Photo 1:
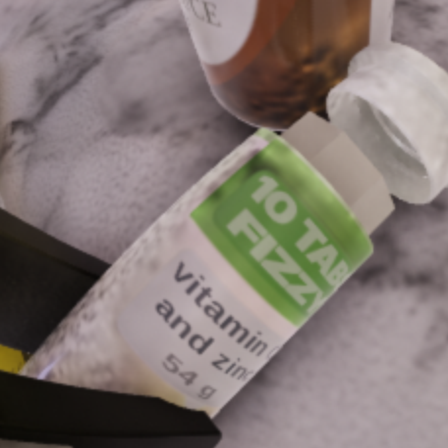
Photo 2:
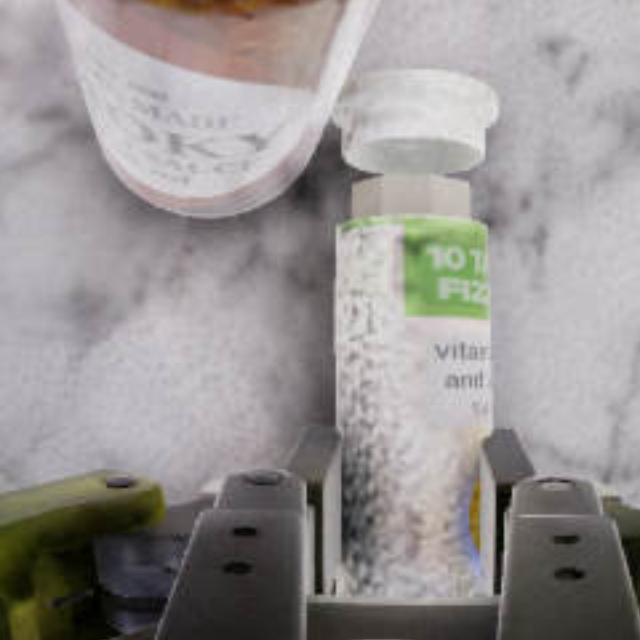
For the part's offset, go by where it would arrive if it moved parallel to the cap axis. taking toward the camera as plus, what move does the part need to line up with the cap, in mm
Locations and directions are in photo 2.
-2.6 mm
